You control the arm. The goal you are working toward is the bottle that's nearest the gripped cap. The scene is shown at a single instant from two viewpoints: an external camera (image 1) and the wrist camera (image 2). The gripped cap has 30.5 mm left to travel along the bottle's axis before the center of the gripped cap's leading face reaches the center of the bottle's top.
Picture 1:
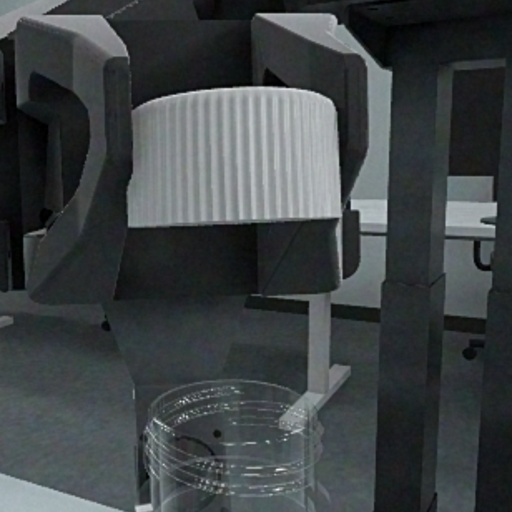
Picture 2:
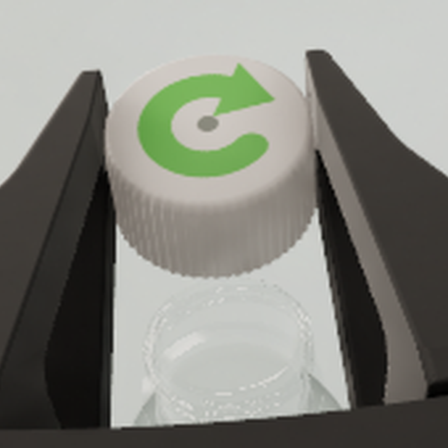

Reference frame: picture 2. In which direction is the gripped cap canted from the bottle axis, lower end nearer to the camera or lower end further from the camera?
further
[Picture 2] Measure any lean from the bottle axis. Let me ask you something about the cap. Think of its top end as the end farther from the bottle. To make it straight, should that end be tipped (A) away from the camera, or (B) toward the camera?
A
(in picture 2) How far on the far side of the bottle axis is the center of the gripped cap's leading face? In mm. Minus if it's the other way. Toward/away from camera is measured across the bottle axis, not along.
+2.7
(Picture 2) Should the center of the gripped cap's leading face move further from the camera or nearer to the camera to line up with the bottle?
nearer
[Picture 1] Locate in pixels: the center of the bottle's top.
(232, 407)
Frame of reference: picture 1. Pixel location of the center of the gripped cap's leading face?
(233, 222)
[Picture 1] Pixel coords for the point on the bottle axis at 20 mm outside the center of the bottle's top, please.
(231, 286)
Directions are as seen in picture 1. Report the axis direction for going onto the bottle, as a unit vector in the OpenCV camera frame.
[0.03, 0.98, 0.18]
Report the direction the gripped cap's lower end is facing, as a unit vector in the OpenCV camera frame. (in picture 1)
[0.04, 1.00, 0.04]
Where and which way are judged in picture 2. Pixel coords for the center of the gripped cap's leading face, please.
(215, 196)
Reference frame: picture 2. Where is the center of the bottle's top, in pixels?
(227, 332)
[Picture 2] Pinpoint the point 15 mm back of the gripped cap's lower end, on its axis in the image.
(208, 132)
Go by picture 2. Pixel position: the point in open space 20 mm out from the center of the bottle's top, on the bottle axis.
(219, 254)
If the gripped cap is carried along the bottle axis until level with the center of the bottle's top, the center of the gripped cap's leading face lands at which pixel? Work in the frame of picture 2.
(227, 320)
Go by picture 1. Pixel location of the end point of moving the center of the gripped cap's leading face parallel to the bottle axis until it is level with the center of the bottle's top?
(234, 413)
